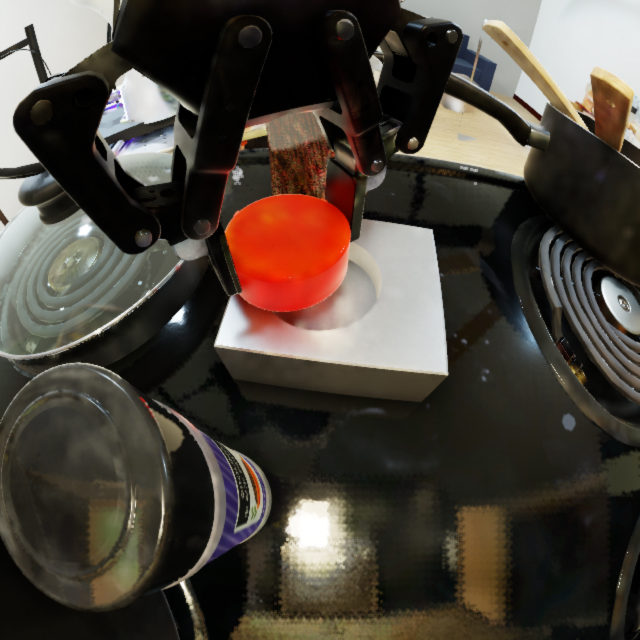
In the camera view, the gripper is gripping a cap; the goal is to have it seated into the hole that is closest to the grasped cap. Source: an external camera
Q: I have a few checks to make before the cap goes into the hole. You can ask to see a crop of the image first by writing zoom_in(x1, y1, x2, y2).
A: zoom_in(90, 190, 440, 540)
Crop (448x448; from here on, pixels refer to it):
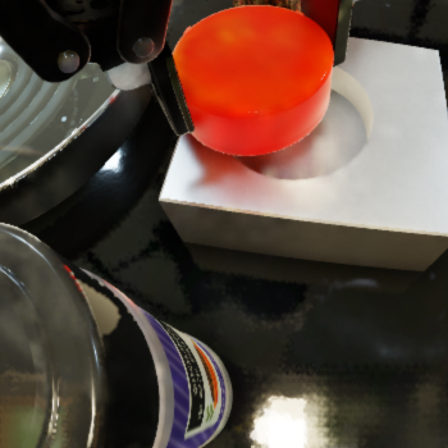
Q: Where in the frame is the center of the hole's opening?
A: (296, 111)
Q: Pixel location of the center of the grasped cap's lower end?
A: (254, 95)
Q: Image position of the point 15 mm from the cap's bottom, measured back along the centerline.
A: (252, 66)
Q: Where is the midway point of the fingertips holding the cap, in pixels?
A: (254, 89)
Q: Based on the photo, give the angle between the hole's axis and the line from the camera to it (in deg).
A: 39
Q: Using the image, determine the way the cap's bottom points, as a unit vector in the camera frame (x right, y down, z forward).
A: [-0.01, 0.53, 0.85]
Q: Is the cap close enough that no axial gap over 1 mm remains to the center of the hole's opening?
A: yes
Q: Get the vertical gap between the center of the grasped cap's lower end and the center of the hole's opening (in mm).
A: 0.9
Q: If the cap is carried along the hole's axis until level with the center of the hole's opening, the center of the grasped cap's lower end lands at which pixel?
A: (255, 96)
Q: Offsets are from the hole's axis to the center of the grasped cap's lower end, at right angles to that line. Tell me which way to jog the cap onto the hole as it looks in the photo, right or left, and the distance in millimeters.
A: Right, 15.1 millimeters
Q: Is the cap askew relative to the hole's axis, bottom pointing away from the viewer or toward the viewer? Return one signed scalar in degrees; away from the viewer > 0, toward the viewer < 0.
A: 0
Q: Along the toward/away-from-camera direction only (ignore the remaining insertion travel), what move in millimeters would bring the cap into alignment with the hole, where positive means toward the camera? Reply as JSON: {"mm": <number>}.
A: {"mm": 7.7}
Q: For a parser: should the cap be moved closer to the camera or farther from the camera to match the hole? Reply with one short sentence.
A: It should be moved closer to the camera.
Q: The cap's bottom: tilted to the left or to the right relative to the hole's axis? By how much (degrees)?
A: 1° right
